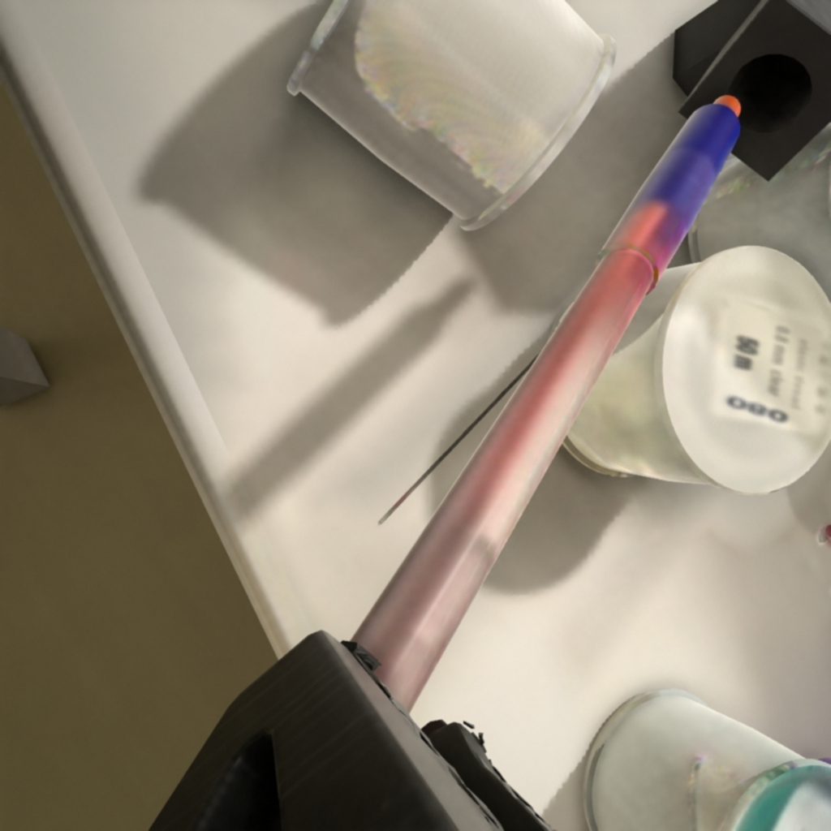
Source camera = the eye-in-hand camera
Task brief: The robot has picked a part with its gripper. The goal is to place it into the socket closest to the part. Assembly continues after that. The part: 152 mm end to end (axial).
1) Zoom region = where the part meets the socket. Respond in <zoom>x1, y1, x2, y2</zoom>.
<zoom>561, 0, 831, 270</zoom>
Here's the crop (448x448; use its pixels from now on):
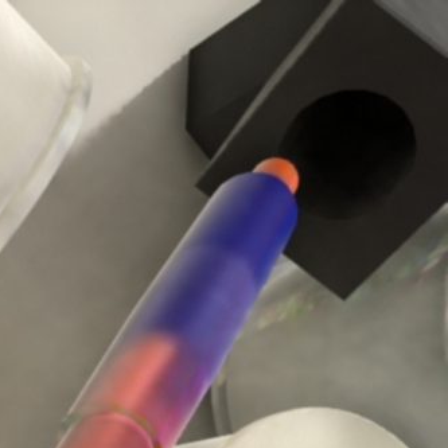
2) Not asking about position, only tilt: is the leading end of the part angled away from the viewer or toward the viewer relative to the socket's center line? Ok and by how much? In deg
away, 1°
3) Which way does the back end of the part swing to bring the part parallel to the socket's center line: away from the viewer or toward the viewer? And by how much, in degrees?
away, 1°
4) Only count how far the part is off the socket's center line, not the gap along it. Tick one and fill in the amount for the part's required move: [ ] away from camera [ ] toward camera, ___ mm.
Toward camera, 1.3 mm
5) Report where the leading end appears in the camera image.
(276, 176)
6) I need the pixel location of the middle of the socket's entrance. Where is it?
(344, 156)
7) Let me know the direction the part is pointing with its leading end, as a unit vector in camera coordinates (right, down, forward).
[0.49, -0.65, 0.58]
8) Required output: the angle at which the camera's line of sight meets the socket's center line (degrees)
22°
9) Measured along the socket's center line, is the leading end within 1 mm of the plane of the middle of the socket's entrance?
no
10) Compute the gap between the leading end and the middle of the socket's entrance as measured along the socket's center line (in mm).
9.2 mm
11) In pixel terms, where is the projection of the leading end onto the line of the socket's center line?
(327, 187)
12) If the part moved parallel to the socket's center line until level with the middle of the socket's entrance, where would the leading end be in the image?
(294, 147)
